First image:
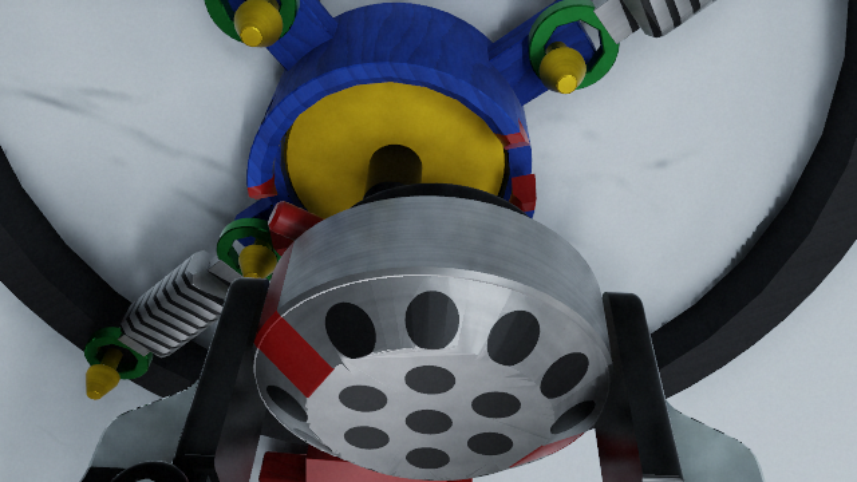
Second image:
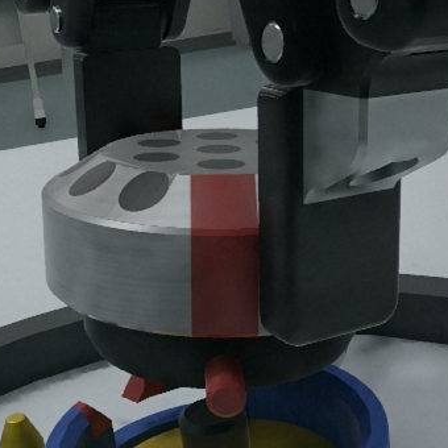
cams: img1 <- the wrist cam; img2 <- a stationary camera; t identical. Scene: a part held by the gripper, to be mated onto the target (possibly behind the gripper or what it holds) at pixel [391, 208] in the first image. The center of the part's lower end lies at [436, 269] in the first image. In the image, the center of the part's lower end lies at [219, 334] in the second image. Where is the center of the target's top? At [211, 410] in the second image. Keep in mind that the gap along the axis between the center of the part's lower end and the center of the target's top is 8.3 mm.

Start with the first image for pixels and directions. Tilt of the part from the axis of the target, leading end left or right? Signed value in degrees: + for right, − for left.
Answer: 1
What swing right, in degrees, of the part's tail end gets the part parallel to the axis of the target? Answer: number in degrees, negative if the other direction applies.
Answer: 1
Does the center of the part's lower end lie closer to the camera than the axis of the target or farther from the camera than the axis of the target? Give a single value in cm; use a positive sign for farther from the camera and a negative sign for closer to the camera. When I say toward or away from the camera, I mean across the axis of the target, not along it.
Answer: 0.86
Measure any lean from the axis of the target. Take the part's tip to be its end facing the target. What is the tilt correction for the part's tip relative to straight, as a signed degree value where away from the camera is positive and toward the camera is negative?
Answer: +7°
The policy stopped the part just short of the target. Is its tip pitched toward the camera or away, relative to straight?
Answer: Its tip is pitched toward the camera.
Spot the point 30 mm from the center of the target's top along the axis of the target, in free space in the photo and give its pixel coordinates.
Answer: [379, 309]
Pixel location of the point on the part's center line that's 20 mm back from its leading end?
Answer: [432, 349]
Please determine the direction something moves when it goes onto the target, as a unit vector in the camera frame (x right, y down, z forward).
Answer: [0.02, -0.61, 0.79]
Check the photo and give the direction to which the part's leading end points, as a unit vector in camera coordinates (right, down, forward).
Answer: [0.05, -0.71, 0.71]
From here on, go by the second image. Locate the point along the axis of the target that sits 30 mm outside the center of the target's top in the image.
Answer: [188, 250]
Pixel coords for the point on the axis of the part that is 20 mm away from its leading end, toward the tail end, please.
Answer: [219, 230]
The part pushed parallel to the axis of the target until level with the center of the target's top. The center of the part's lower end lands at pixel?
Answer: [225, 374]
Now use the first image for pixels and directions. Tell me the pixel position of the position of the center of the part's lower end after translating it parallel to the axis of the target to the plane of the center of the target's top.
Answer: [437, 244]
